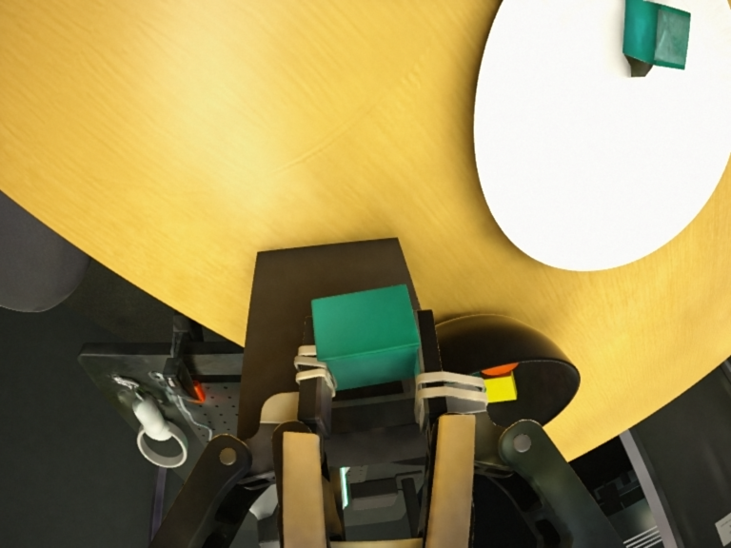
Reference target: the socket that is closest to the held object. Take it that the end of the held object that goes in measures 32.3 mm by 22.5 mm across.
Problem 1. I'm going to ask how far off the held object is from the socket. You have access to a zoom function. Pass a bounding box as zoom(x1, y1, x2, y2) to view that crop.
zoom(270, 240, 460, 430)
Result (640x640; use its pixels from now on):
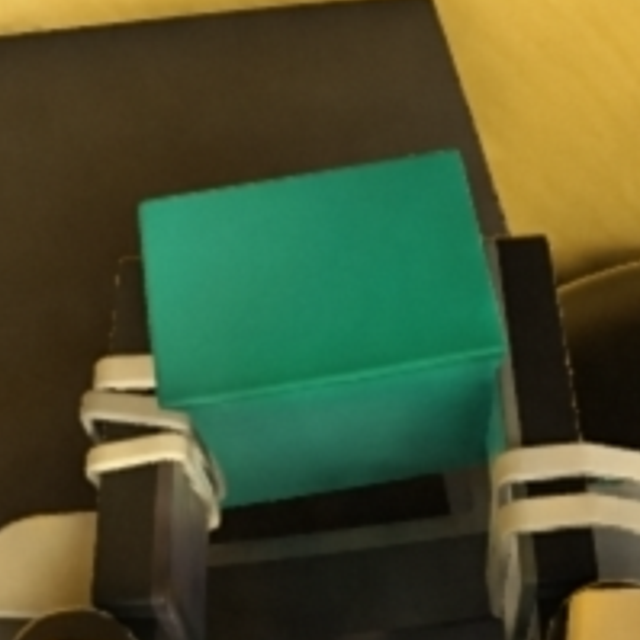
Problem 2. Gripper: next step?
Swing the held object's tail end 3 degrees right and 15 degrees away from the camera, pivoting on its leading end. Move the held object 1.9 mm left and 2.3 mm towards the camera. Then slide it straight in.
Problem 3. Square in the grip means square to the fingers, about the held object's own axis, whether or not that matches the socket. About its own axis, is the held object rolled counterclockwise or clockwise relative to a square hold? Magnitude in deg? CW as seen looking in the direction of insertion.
Counterclockwise, 6 degrees
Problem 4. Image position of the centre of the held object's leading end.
(337, 399)
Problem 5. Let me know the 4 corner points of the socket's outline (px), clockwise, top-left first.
(181, 387), (439, 357), (476, 511), (192, 546)
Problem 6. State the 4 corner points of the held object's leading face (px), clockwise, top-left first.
(192, 336), (453, 292), (491, 464), (213, 510)
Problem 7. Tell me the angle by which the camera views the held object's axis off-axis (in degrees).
21 degrees
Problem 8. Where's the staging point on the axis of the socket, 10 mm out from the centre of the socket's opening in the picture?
(320, 401)
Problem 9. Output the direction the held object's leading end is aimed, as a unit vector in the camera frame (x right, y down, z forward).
[0.08, 0.55, 0.83]
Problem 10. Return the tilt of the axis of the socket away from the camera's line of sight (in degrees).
33 degrees
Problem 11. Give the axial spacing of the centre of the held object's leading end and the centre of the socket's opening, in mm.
6.9 mm
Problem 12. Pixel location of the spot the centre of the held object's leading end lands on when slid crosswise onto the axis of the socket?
(321, 416)
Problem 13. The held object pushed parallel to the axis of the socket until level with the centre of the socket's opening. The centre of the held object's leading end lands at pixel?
(338, 432)
